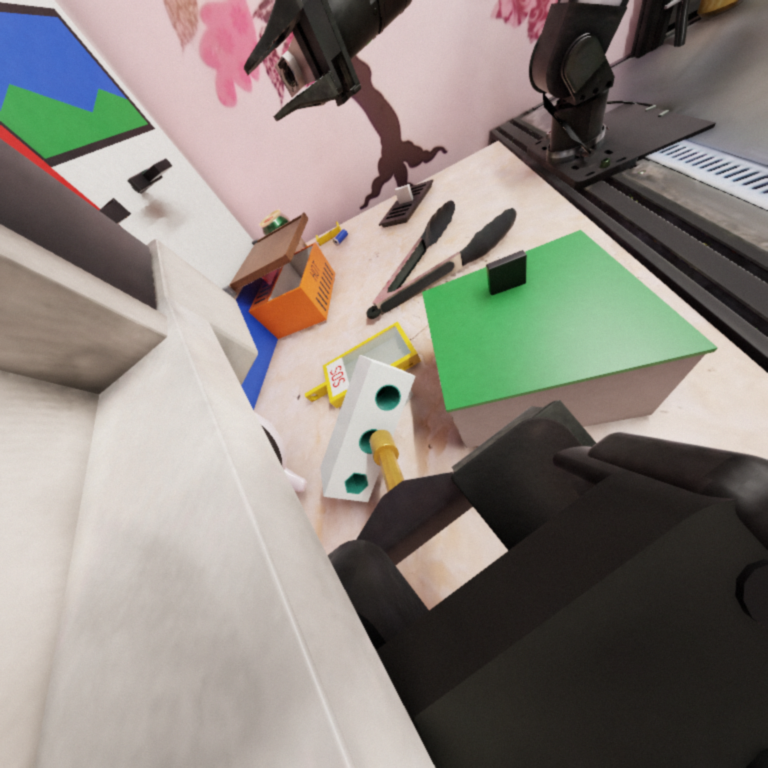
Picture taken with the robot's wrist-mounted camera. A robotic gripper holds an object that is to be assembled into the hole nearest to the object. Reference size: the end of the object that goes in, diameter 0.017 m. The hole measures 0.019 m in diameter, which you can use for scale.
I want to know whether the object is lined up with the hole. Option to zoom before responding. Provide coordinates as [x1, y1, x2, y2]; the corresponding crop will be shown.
[330, 400, 440, 510]
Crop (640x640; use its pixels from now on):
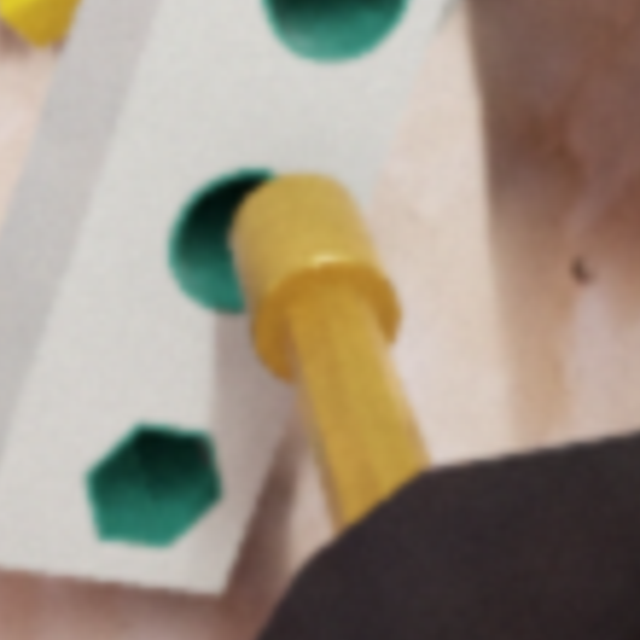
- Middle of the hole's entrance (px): (244, 241)
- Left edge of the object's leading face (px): (230, 230)
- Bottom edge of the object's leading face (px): (294, 282)
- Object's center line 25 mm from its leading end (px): (332, 341)
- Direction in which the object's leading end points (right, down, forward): [-0.18, -0.30, 0.94]
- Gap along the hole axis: 14 mm
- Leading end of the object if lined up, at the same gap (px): (271, 287)
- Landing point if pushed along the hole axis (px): (266, 183)
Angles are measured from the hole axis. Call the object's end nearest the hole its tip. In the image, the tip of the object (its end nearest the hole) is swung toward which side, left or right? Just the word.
right
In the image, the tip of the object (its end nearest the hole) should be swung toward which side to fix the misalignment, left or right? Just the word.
left
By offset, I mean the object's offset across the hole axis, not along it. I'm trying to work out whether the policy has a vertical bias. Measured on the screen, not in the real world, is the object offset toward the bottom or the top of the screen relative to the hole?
Top
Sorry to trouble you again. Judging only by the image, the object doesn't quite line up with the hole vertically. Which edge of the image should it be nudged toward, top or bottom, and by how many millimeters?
Bottom, 8 mm
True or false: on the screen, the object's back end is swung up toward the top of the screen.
False
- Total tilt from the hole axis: 8 deg
